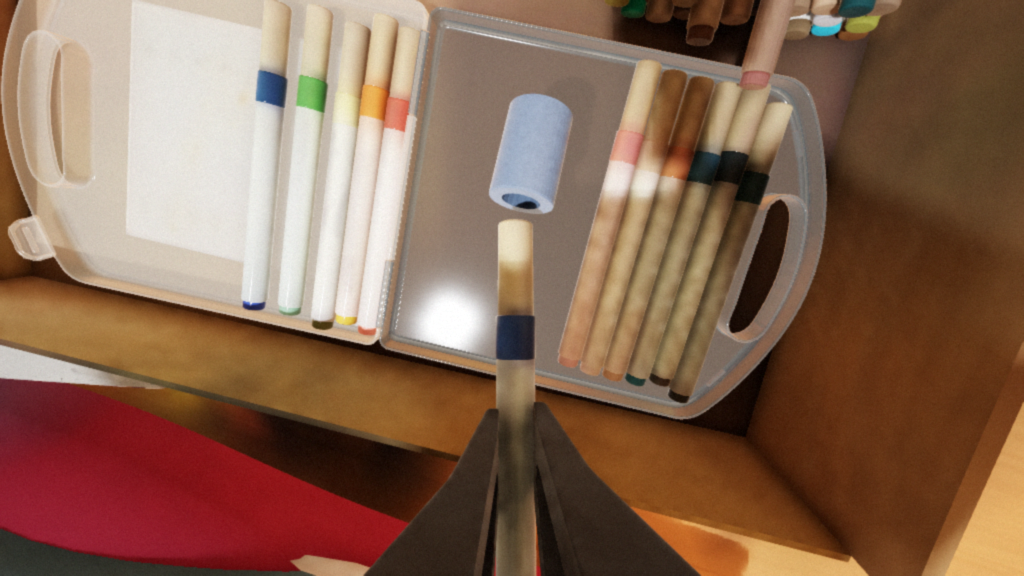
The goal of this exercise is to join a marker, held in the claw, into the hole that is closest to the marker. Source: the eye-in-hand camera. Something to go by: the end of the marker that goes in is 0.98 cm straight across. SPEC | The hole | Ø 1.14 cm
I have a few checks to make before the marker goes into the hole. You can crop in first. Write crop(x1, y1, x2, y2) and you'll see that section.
crop(400, 100, 610, 310)
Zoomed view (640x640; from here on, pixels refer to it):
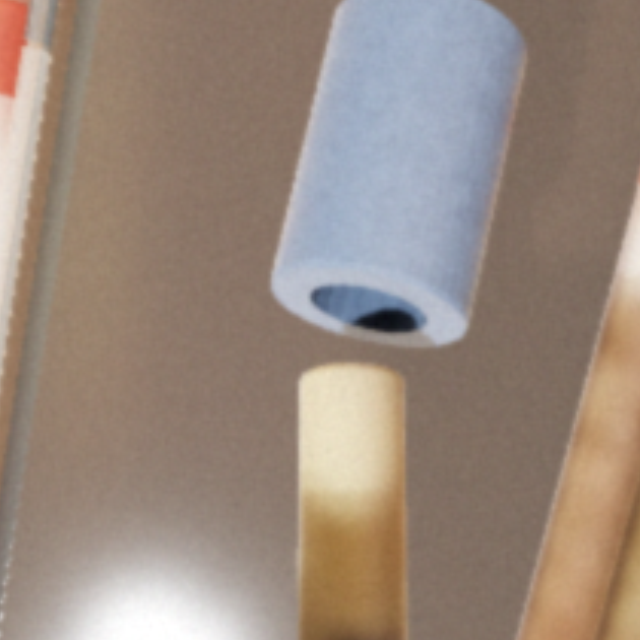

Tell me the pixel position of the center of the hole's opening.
(368, 309)

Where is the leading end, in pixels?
(351, 374)

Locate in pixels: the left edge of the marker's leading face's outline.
(298, 373)

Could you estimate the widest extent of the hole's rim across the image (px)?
120 px

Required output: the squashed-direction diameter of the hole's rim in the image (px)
40 px

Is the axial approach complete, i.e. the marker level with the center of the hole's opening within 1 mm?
no

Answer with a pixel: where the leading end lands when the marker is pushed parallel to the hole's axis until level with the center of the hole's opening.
(368, 299)

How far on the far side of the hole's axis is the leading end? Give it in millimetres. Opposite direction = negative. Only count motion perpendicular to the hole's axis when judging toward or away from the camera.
-2.7

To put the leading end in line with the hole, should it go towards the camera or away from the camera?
away

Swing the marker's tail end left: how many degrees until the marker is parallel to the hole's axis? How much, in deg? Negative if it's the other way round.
12.7

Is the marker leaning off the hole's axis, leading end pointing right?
no
